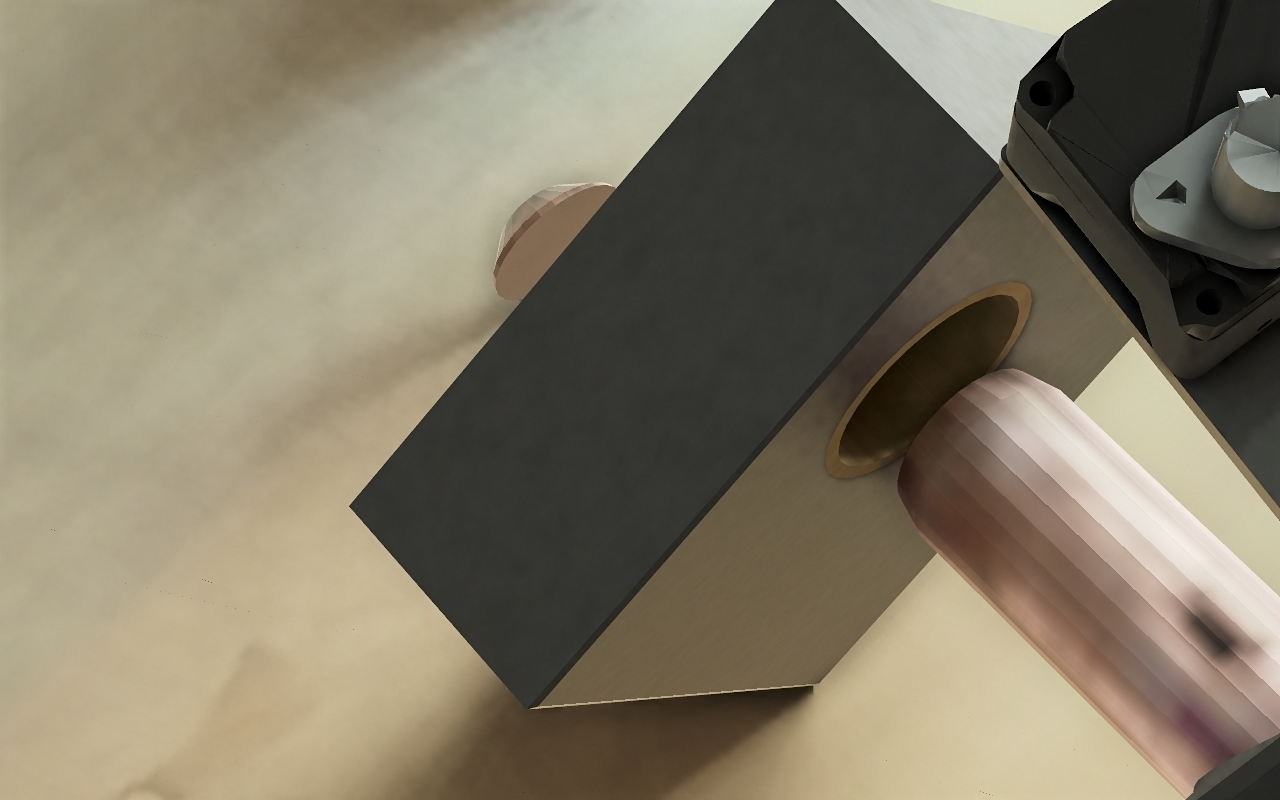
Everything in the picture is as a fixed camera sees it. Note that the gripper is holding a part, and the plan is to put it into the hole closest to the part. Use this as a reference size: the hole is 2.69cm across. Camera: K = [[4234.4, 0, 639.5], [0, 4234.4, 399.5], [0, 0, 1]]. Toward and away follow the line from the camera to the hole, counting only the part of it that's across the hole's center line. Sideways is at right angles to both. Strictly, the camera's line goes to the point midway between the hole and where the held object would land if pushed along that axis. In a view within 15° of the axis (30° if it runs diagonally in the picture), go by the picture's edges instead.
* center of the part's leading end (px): (963, 437)
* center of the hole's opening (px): (929, 381)
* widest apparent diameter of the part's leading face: 183 px
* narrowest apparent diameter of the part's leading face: 79 px
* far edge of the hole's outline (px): (954, 407)
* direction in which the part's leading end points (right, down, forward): [-0.62, -0.62, 0.49]
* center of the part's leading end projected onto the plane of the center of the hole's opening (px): (953, 427)
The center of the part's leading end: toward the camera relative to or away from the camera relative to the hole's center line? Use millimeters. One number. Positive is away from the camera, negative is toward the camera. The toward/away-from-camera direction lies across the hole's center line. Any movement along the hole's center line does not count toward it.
19.2
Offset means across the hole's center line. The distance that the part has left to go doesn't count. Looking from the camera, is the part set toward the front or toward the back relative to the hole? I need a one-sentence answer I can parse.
It is set toward the back.
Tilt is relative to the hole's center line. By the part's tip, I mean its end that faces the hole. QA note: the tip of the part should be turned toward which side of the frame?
Right
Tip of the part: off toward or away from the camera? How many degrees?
Away, 9°
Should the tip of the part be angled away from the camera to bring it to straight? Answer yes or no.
no
